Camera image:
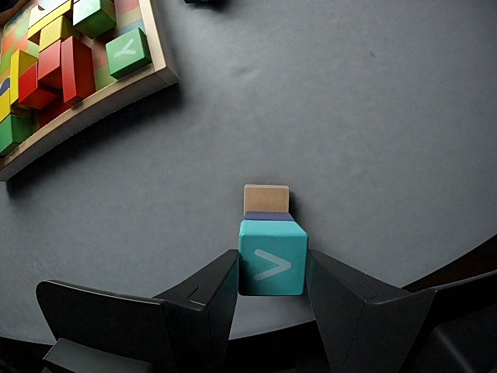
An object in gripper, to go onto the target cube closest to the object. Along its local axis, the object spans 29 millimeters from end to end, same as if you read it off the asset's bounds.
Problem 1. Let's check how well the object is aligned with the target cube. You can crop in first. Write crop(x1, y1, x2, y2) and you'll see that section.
crop(220, 200, 340, 320)
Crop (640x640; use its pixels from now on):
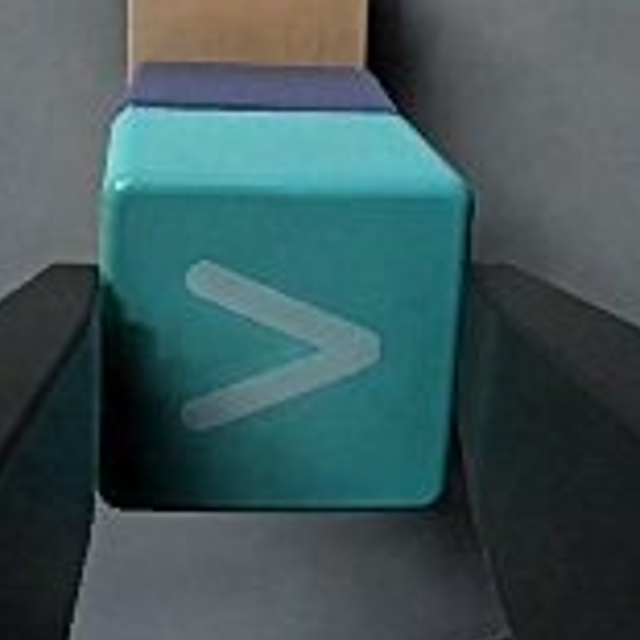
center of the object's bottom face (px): (256,252)
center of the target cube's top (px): (254,246)
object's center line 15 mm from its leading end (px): (269,299)
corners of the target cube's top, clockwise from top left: (114,100), (407,110), (387,382), (107,372)
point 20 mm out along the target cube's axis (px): (259,311)
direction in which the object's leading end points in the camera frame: [0.00, -0.05, 1.00]
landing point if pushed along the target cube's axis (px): (255,243)
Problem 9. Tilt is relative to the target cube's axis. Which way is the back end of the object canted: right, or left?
It's canted right.
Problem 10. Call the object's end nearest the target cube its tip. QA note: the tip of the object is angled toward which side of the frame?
Left
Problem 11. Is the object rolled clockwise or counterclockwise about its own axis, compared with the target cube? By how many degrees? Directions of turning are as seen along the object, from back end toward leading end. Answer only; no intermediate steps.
0°
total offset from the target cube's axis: 0.3 mm
